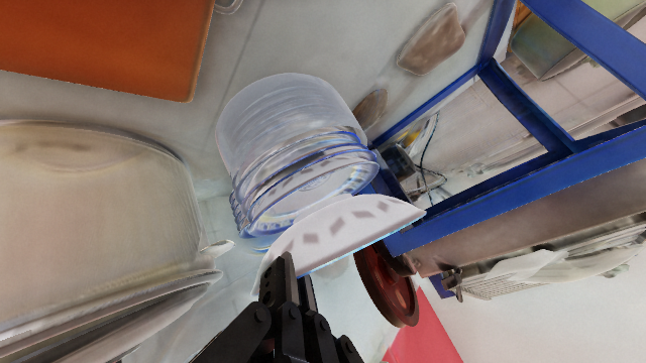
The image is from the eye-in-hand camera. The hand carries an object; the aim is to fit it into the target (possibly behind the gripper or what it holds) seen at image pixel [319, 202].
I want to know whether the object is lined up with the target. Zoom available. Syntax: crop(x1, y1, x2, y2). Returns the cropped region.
crop(160, 73, 450, 363)
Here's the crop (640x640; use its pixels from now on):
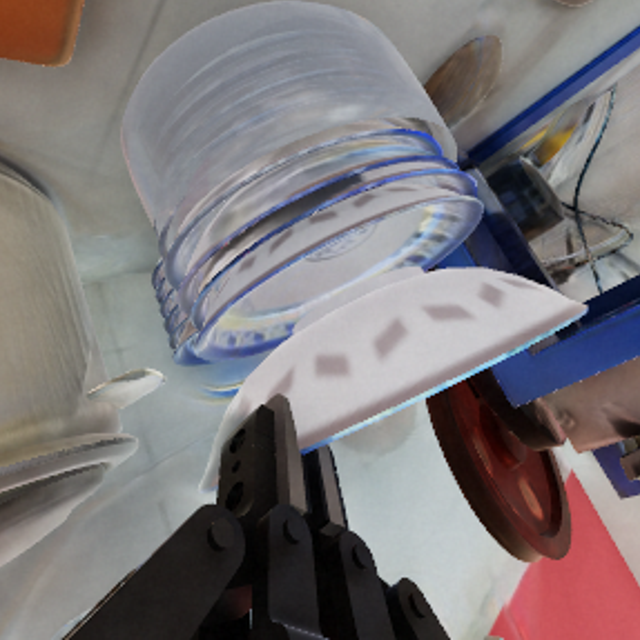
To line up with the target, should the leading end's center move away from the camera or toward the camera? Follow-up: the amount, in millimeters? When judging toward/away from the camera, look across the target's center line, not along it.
Hard to tell from this view: somewhere between 24.0 mm away and 49.0 mm away. A closer look or another angle would help.
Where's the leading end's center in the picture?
x=358, y=301
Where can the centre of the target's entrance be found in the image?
x=350, y=286
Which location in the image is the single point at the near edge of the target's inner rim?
x=330, y=244
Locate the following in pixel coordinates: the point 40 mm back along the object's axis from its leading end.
x=394, y=377
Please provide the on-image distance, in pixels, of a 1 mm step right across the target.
1.7
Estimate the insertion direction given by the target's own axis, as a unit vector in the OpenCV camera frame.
[-0.44, -0.84, 0.31]
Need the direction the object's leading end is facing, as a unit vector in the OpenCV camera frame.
[-0.42, -0.85, 0.32]
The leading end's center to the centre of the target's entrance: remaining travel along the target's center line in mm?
16.0 mm
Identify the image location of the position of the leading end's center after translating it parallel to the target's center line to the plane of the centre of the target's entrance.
x=344, y=273
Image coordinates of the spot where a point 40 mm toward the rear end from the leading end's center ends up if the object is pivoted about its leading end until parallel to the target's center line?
x=396, y=377
